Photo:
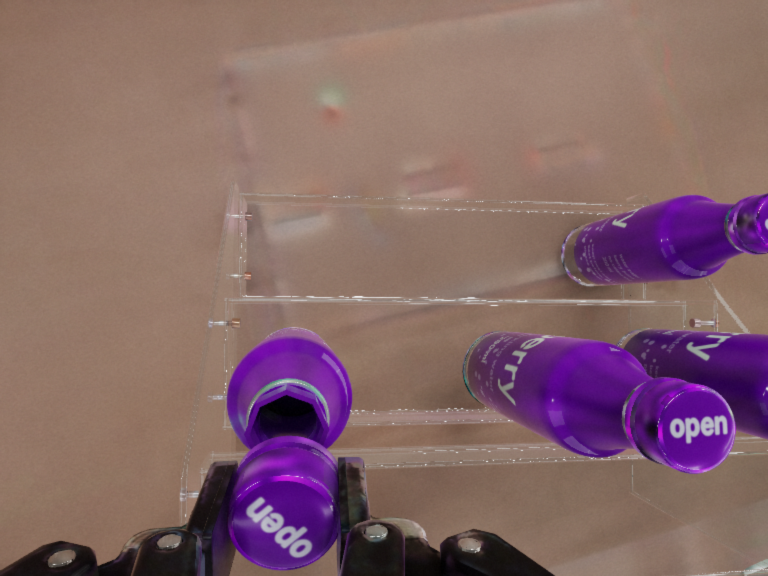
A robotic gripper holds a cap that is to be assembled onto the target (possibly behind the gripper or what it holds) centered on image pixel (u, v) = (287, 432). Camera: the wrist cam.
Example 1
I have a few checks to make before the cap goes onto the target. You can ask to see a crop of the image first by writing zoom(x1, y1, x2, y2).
zoom(170, 266, 480, 576)
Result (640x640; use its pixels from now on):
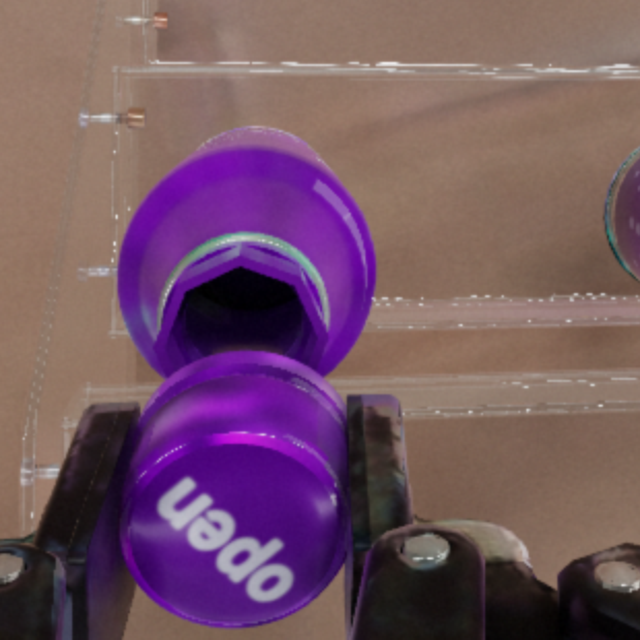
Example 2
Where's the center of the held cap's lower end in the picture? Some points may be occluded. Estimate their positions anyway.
(245, 450)
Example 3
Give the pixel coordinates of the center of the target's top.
(242, 342)
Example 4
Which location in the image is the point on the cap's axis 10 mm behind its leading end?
(239, 497)
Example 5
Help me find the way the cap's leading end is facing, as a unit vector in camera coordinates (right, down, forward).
[-0.08, -0.25, 0.96]
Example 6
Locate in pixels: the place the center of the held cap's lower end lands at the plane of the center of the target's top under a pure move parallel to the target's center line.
(246, 431)
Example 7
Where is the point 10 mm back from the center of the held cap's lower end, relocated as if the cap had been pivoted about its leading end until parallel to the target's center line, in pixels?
(244, 474)
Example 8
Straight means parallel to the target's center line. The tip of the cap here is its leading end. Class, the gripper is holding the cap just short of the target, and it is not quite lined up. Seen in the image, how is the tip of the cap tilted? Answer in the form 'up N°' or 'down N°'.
up 17°
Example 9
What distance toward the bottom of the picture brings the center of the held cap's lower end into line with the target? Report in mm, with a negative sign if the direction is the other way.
-12.2
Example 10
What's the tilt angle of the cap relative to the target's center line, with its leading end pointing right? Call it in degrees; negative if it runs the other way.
+3
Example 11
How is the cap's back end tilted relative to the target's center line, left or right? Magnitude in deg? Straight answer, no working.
Left, 3 deg
